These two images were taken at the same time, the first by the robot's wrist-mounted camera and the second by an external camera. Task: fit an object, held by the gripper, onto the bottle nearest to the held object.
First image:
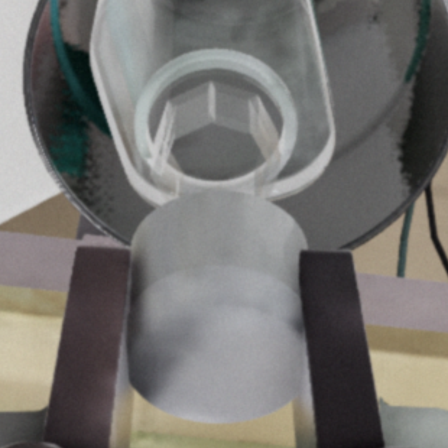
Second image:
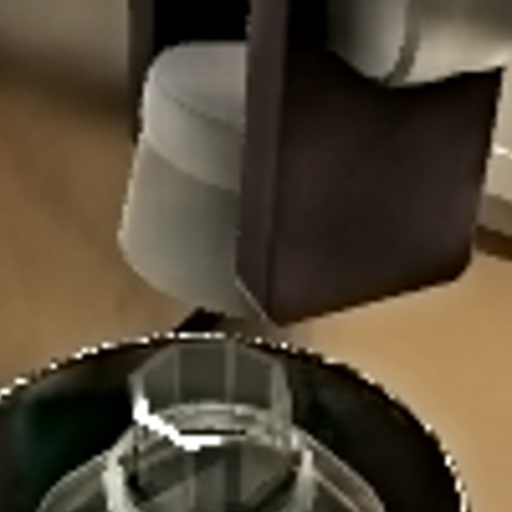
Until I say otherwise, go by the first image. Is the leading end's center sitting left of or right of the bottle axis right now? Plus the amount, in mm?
Right, 0.4 mm

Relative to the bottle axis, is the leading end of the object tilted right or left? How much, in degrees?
0°

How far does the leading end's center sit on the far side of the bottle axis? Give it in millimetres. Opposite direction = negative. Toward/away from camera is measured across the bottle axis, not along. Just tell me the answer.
2.8

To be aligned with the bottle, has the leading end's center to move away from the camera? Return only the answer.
No

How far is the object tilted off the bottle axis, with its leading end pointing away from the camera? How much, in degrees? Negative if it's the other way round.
-12
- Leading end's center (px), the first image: (219, 254)
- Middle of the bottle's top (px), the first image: (215, 172)
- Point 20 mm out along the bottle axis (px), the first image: (216, 249)
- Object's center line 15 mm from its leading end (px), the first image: (218, 342)
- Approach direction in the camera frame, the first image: [-0.02, -0.57, 0.82]
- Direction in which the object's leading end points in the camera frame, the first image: [-0.01, -0.73, 0.68]
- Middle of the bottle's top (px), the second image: (209, 389)
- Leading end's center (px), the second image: (232, 255)
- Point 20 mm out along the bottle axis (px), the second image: (208, 237)
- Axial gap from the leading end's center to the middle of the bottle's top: 16.7 mm
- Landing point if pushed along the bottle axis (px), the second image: (231, 380)
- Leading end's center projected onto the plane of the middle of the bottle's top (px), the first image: (218, 189)
